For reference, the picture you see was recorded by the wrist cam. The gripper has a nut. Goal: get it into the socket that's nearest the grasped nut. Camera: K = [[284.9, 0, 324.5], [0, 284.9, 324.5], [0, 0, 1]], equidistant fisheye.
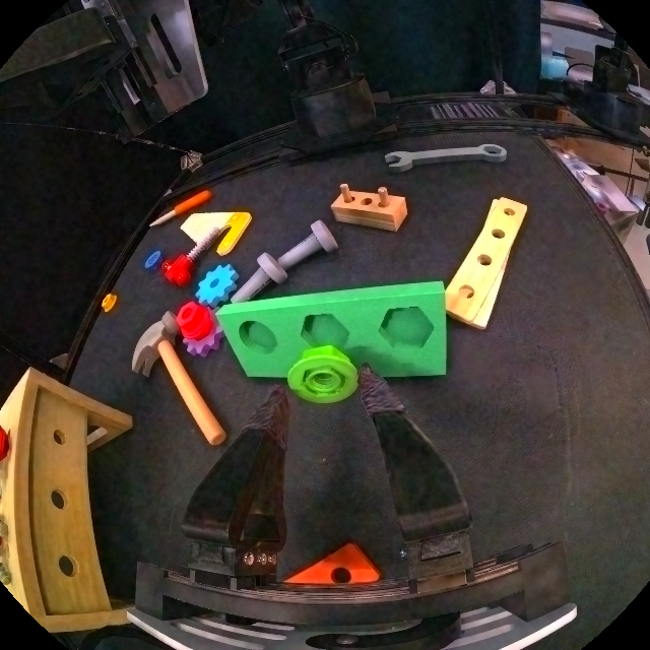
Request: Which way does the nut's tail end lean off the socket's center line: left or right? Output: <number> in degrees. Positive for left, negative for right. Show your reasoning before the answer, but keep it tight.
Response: Leading end at x=323, y=364
10 mm back along its center line: x=323, y=378
If it were straight, that would be at x=318, y=377
The difference has a component of 5.0 px right
At about 2.06 px/mm, that's 5.0 / 2.06 = 2.4 mm
Its tail end leans asin(2.4 / 10) = 14° that way, so its leading end points left
Answer: -14
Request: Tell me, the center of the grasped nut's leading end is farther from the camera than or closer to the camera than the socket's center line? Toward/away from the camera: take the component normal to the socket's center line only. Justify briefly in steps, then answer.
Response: Leading end at x=323, y=364, socket at x=324, y=334
Gap along the axis ≈ 28.7 mm
Pushed straight in, it lands at x=336, y=331
Its miss has a component of 7.4 px closer to the camera
Scale that way ≈ 1.3 px/mm
Offset = 7.4 / 1.3 = 5.7 mm
Answer: Closer
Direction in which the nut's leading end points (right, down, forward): [0.01, -0.61, 0.80]
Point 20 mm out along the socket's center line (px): x=315, y=356
